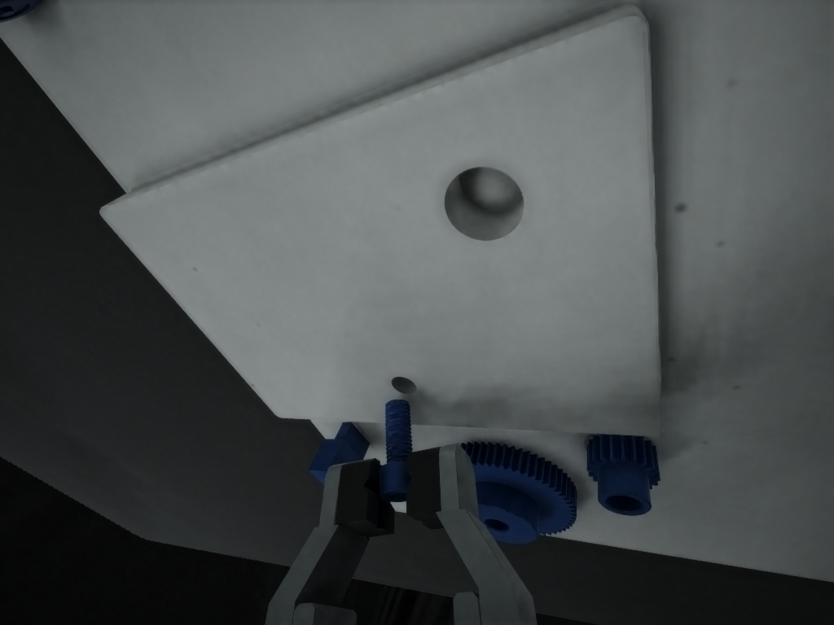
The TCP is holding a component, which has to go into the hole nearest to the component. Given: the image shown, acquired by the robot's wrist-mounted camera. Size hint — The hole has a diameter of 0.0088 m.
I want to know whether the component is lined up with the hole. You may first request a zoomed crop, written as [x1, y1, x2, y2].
[320, 360, 480, 520]
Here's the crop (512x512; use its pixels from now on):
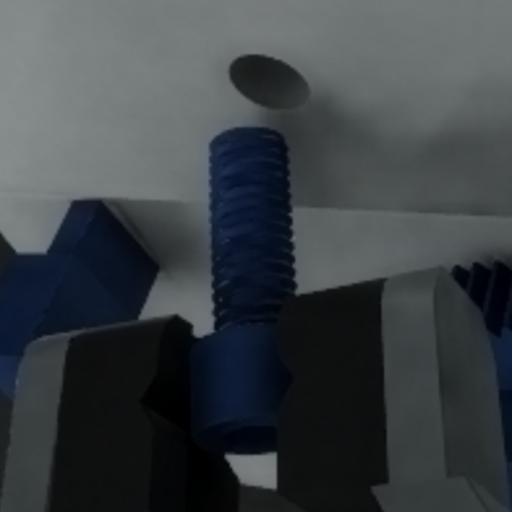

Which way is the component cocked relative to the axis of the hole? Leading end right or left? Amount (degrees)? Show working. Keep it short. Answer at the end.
Leading end at (248, 144)
20 mm back along its center line: (259, 338)
If it were straight, that would be at (176, 317)
The difference has a component of 84.8 px right
At about 10.75 px/mm, that's 84.8 / 10.75 = 7.9 mm
Its tail end leans asin(7.9 / 20) = 23° that way, so its leading end points left
Answer: Left, 23°

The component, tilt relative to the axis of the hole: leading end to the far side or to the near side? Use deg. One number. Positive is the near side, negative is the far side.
3

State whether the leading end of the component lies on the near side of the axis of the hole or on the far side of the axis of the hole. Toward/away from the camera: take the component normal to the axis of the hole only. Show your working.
Leading end at (248, 144), hole at (269, 84)
Gap along the axis ≈ 6.7 mm
Pushed straight in, it lands at (269, 93)
Its miss has a component of 8.6 px to the far side
Scale that way ≈ 5.34 px/mm
Offset = 8.6 / 5.34 = 1.6 mm
Answer: Far side
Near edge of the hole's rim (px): (278, 61)
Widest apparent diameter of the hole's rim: 84 px
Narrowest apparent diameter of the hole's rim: 48 px
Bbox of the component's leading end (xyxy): [209, 126, 287, 161]
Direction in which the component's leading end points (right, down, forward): [-0.08, -0.78, 0.63]
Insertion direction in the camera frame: [0.30, -0.65, 0.70]
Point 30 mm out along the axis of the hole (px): (161, 340)
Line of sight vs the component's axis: 64°
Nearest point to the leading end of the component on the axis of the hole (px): (247, 134)
